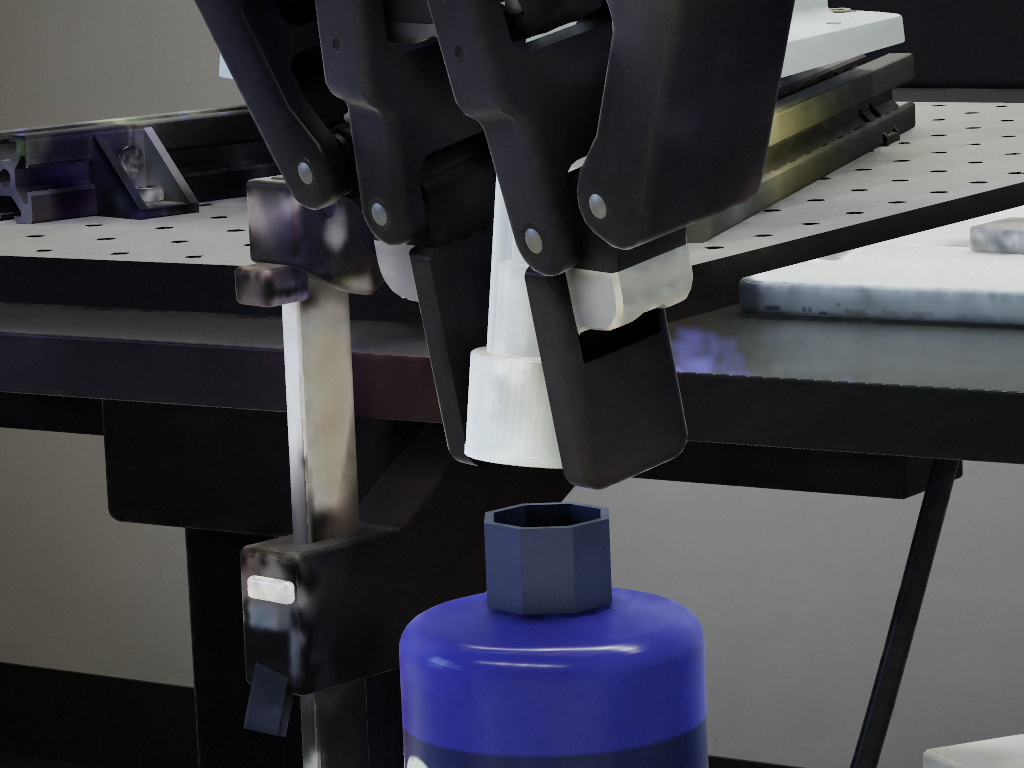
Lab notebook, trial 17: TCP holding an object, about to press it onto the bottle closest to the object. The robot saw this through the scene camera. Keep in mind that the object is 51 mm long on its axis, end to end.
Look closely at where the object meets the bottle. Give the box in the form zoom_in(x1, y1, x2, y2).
zoom_in(420, 330, 680, 590)
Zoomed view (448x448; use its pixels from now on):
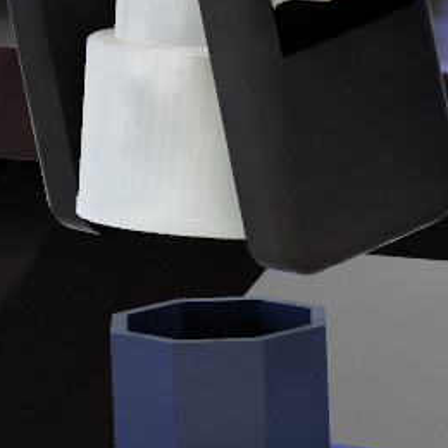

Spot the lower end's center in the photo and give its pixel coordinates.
(222, 220)

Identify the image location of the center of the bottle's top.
(219, 319)

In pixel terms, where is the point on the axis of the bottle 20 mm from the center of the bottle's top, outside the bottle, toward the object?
(212, 114)

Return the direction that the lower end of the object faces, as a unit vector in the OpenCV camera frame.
[-0.05, 0.99, 0.10]

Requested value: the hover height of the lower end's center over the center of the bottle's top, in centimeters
1.1 cm

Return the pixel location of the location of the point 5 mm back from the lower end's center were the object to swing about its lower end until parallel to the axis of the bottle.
(221, 168)

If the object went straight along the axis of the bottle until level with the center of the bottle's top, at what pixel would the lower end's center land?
(226, 332)

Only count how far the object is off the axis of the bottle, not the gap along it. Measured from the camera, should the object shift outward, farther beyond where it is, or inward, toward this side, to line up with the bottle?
Outward

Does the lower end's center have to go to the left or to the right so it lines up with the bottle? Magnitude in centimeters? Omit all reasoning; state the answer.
left, 0.1 cm

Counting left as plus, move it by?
1 mm

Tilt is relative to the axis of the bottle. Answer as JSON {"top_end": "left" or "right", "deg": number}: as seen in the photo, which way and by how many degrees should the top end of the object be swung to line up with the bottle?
{"top_end": "left", "deg": 5}

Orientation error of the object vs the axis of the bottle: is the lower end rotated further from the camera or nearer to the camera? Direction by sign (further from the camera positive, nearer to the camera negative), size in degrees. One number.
-4

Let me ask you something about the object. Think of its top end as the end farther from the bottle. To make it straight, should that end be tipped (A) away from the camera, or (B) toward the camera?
B
